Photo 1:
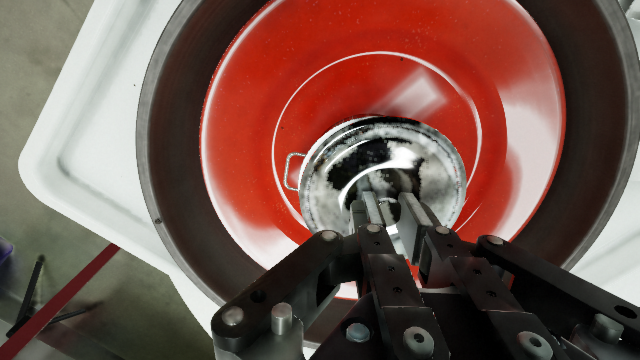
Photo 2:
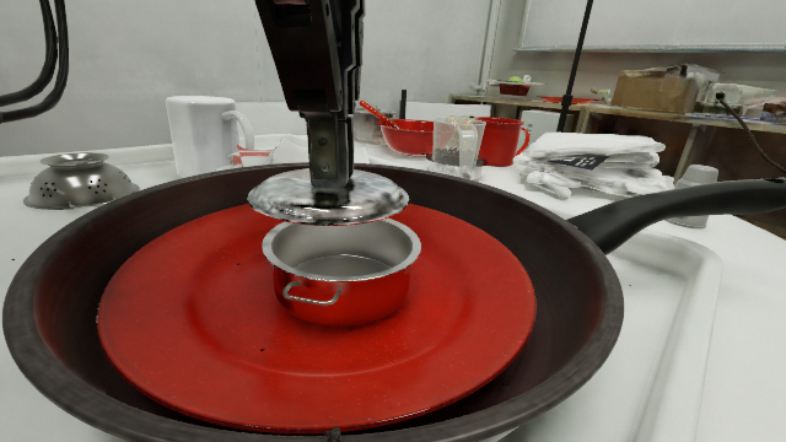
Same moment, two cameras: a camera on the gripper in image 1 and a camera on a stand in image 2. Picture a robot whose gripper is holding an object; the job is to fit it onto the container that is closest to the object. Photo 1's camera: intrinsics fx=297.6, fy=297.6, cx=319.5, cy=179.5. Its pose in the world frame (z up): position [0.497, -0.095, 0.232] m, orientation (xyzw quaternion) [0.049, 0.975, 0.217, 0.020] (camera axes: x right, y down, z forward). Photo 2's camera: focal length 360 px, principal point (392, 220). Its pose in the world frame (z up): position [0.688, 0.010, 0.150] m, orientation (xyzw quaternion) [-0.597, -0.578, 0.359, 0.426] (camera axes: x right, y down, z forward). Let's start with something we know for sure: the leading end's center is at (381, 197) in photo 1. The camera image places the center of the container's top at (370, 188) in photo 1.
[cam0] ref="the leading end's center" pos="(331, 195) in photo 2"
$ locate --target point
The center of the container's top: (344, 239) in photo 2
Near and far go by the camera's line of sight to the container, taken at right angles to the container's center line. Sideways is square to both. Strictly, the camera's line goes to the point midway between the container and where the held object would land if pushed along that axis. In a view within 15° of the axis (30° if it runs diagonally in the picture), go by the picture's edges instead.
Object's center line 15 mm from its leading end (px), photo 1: (386, 210)
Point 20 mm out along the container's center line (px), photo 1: (374, 203)
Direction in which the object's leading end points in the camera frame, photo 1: [0.02, -0.42, 0.91]
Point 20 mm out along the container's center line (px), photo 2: (344, 210)
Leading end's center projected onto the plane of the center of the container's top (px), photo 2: (331, 237)
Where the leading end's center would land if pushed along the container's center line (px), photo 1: (374, 177)
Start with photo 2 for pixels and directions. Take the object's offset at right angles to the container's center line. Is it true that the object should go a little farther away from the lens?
No
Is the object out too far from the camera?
Yes
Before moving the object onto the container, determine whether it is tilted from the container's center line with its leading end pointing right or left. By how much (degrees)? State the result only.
0 degrees
